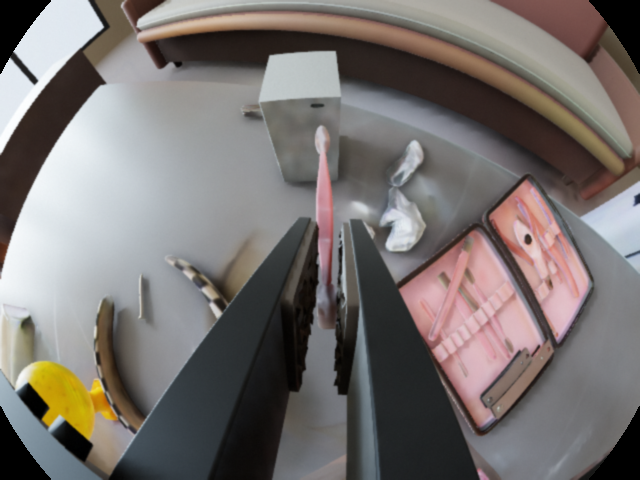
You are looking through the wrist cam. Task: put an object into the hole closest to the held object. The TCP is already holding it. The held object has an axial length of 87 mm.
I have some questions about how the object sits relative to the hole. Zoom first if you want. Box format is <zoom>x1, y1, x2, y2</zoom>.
<zoom>250, 60, 380, 190</zoom>
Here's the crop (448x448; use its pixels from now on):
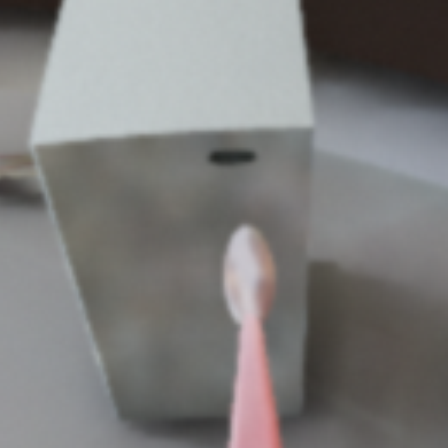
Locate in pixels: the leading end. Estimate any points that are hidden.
(246, 230)
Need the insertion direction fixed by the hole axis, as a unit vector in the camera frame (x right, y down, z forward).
[-0.01, -0.95, 0.30]
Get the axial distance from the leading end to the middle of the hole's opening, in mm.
23 mm
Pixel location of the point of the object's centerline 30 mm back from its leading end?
(255, 413)
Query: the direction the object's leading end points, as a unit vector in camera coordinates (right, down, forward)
[-0.03, -0.95, 0.31]
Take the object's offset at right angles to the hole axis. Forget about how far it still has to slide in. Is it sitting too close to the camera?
Yes
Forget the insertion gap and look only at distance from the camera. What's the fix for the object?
Move it away from the camera.
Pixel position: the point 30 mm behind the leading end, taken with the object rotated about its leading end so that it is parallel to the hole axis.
(250, 414)
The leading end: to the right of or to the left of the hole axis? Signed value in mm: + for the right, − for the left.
2
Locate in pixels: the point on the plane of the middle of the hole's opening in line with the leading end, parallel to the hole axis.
(244, 125)
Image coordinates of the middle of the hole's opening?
(232, 157)
